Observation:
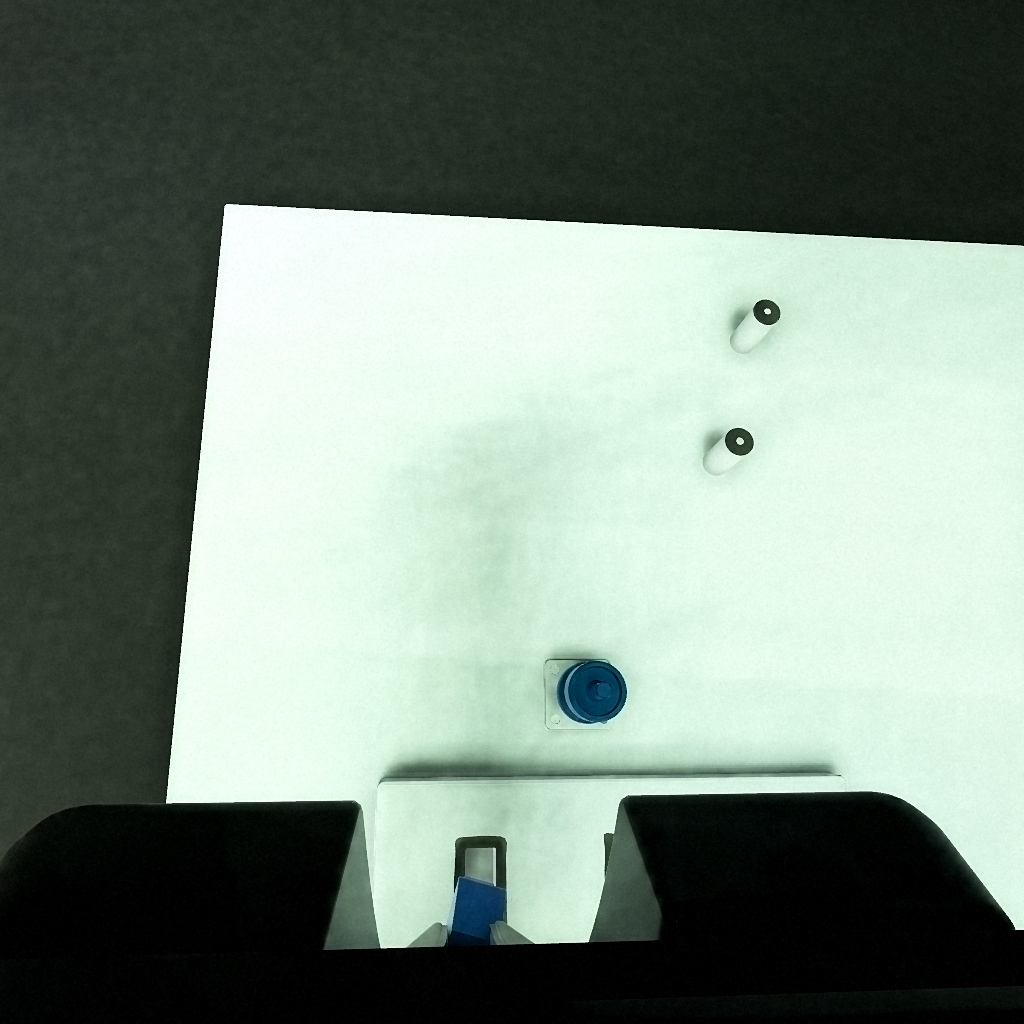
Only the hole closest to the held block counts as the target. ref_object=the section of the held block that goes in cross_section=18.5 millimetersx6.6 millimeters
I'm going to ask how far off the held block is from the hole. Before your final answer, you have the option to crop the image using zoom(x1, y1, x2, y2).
zoom(360, 770, 570, 980)
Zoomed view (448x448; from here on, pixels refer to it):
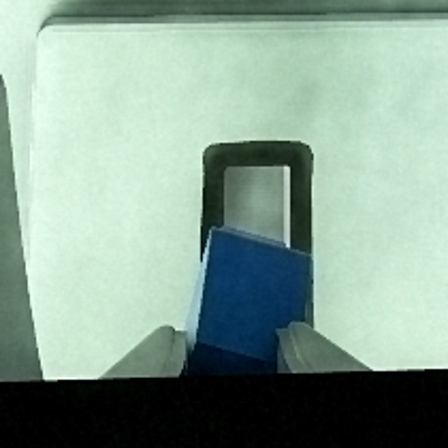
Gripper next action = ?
Twist the held block 15 deg anticlockwise, as seen from its back end. Shift the held block 3.9 mm to the right and 2.3 mm toward the top of the picture. Then guide it straight in.
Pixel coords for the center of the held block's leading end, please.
[227, 334]
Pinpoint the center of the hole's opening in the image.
[257, 261]
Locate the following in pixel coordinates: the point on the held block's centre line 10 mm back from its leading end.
[229, 363]
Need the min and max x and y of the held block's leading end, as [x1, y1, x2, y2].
[167, 224, 286, 446]
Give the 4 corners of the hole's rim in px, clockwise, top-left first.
[223, 166], [291, 165], [291, 358], [221, 360]
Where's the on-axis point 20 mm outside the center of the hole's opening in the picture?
[268, 306]
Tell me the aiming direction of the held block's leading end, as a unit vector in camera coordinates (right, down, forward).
[-0.07, 0.24, 0.97]
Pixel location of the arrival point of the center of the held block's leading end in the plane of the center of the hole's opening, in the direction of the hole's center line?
[221, 285]
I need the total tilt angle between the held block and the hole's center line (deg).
1 deg
